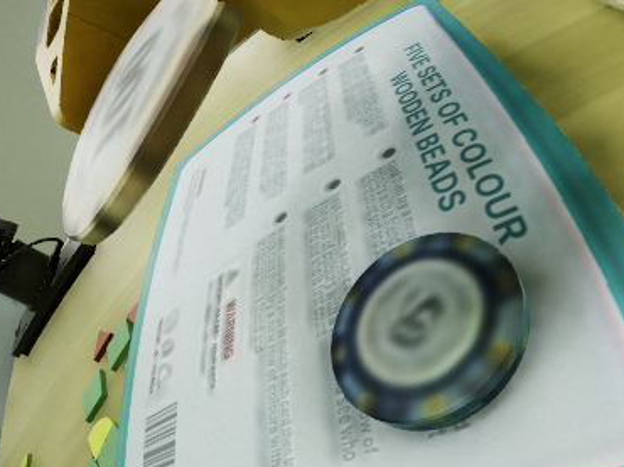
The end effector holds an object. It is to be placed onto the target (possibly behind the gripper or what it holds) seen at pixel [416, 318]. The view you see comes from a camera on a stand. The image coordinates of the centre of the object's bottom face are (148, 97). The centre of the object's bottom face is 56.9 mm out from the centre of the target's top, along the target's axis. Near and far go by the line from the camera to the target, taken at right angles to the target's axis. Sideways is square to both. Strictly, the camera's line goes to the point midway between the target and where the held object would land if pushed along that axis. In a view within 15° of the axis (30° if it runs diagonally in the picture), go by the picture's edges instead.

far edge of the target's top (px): (362, 268)
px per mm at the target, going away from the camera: 4.2
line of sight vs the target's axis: 40 degrees
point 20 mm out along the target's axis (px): (355, 260)
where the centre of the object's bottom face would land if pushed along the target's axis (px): (384, 296)
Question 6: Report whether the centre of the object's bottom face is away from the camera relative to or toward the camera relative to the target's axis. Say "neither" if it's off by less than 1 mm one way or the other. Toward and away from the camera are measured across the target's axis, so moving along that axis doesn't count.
away
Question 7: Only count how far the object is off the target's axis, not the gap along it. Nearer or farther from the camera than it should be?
farther
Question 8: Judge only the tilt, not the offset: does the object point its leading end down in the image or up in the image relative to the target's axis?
up
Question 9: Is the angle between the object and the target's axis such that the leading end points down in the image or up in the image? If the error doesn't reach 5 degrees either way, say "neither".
up
